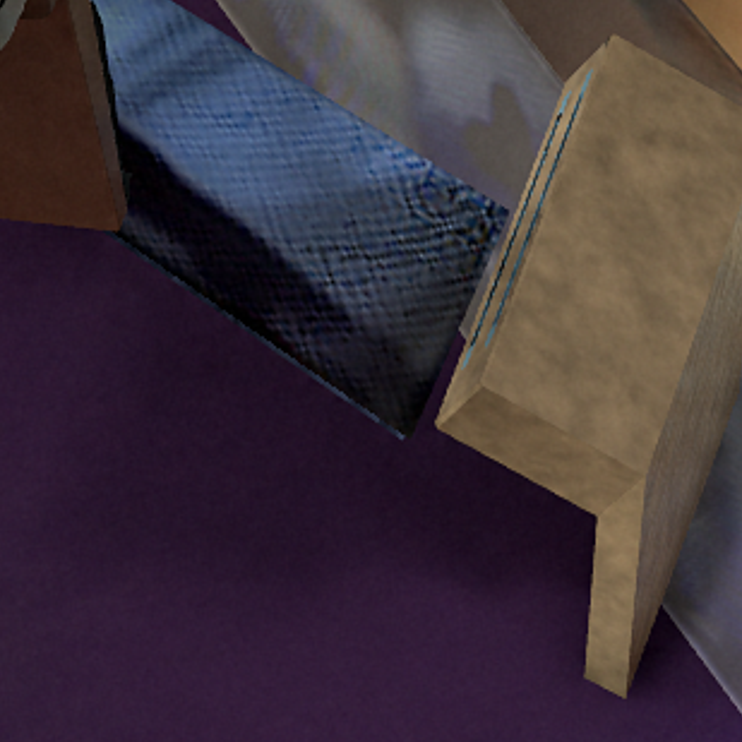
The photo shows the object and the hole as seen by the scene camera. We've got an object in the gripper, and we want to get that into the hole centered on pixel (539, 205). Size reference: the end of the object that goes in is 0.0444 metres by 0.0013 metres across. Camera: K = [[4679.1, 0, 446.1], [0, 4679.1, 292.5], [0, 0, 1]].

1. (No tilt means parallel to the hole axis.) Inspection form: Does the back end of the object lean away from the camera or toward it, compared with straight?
The back end leans 4° toward the camera.

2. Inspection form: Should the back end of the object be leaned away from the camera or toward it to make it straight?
The back end should be leaned 4° away from the camera.

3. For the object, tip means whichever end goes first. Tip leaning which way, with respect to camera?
Away from the camera.

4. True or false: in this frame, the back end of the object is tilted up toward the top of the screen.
True

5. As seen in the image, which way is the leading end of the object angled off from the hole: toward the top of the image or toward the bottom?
bottom

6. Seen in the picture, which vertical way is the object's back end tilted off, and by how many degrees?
Up, 4°

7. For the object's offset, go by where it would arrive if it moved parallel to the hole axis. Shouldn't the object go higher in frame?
Yes

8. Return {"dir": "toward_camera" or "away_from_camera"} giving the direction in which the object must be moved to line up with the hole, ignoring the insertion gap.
{"dir": "away_from_camera"}

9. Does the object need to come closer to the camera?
No.
